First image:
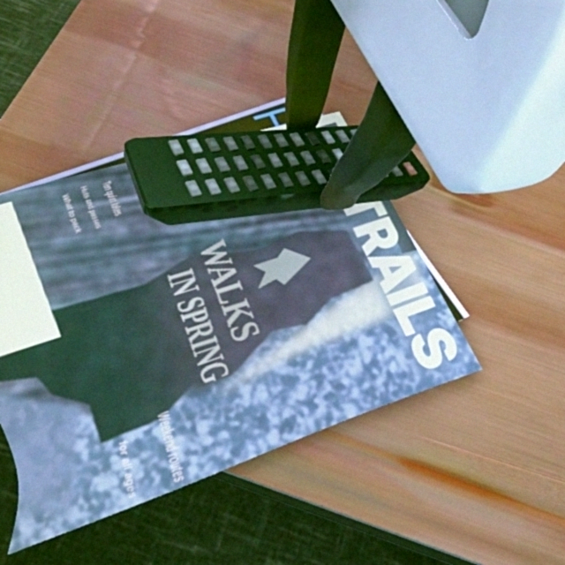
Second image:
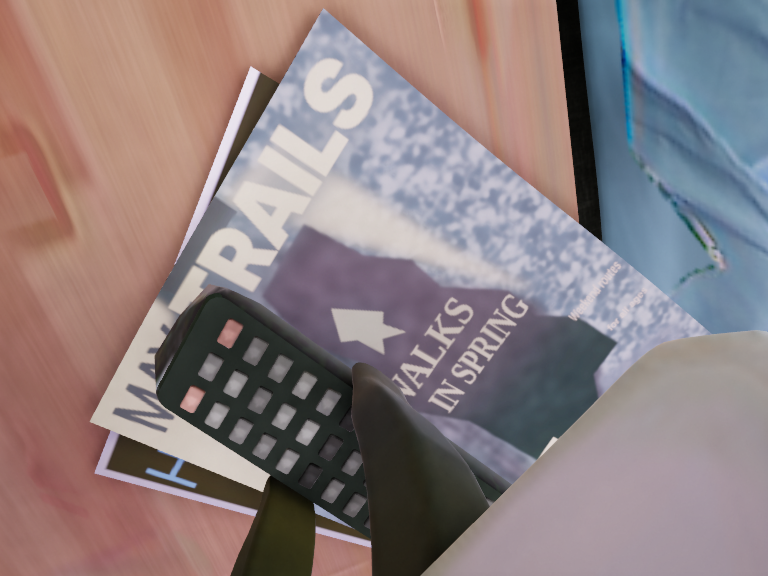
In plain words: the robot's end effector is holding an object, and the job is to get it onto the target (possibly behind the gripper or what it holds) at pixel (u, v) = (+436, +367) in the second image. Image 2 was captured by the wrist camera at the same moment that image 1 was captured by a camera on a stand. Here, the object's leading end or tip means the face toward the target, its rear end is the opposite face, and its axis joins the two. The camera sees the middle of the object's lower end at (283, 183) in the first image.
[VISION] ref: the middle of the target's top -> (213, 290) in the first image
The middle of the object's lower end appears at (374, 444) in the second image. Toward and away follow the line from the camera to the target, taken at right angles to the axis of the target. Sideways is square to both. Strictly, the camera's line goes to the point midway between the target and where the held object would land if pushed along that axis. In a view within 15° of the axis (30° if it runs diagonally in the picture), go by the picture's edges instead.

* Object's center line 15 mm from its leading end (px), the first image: (291, 164)
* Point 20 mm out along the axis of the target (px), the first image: (213, 277)
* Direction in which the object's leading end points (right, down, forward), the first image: [-0.28, 0.52, 0.81]
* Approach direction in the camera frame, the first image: [-0.11, 0.37, 0.92]
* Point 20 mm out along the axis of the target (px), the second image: (450, 386)
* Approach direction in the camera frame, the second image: [-0.24, -0.32, 0.92]
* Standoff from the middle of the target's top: 71.9 mm
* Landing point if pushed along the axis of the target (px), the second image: (343, 359)
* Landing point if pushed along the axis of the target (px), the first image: (271, 241)
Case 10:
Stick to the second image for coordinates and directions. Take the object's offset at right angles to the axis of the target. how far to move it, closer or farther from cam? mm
farther, 31.7 mm
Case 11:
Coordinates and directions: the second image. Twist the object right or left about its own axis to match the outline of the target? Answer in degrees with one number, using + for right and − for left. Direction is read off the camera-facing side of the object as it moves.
-2
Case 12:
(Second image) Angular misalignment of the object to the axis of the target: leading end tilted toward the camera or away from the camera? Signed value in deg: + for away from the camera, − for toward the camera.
8
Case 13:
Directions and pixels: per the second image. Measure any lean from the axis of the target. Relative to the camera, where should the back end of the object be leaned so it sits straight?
Away from the camera
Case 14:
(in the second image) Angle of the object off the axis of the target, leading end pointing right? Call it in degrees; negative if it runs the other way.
11
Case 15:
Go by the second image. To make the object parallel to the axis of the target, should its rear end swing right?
Yes
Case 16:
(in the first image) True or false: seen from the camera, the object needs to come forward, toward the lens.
True
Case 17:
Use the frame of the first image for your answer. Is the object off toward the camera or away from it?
away
